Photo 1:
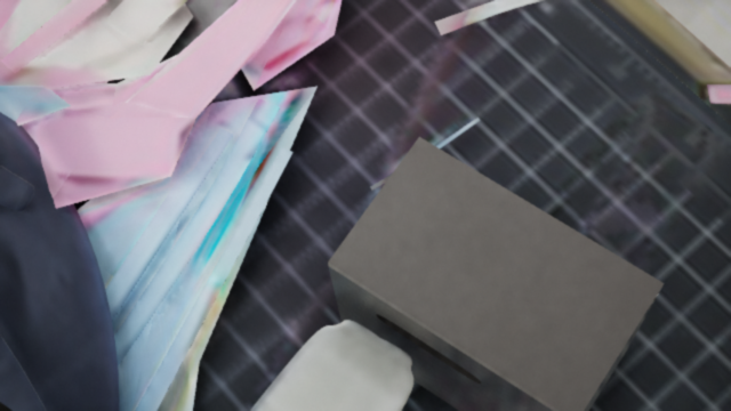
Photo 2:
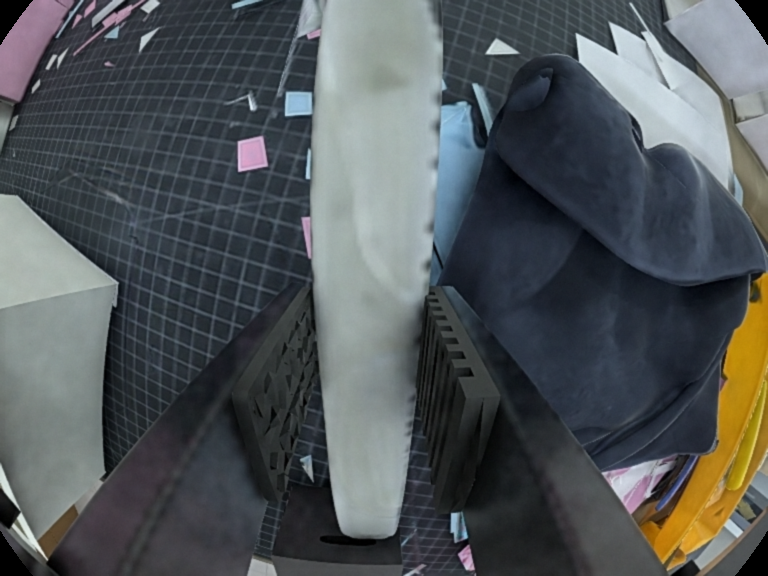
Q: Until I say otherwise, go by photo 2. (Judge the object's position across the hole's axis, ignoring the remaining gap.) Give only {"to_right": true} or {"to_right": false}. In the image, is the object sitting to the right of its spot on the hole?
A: {"to_right": true}
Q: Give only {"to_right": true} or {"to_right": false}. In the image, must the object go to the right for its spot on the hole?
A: {"to_right": false}
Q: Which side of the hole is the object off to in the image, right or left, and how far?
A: Right, 9 mm
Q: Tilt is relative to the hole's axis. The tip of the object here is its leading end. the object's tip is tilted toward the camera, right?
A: no
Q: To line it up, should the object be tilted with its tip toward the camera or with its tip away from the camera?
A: Tilt it 15° with its tip toward the camera.
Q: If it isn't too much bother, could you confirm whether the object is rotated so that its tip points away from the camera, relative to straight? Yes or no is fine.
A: Yes
